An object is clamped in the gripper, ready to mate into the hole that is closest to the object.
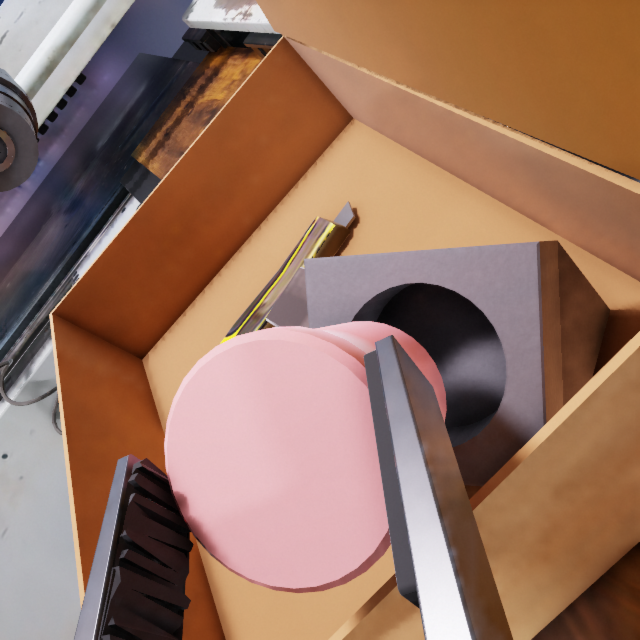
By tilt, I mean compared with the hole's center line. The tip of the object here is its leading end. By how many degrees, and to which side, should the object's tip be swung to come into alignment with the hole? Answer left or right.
6.4 degrees, right
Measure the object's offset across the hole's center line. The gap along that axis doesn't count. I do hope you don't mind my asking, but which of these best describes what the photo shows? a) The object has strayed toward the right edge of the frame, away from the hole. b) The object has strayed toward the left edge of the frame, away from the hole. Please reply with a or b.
b
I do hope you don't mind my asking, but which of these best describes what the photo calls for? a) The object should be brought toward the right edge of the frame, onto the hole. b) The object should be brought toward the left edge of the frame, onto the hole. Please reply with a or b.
a
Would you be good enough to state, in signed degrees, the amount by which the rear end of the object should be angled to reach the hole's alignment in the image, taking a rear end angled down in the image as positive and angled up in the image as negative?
+3.4°
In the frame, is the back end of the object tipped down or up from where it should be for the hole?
up
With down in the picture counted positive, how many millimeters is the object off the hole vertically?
11.6 mm
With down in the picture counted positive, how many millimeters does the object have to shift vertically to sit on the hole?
-11.6 mm
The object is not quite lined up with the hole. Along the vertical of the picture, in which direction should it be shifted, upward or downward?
Upward
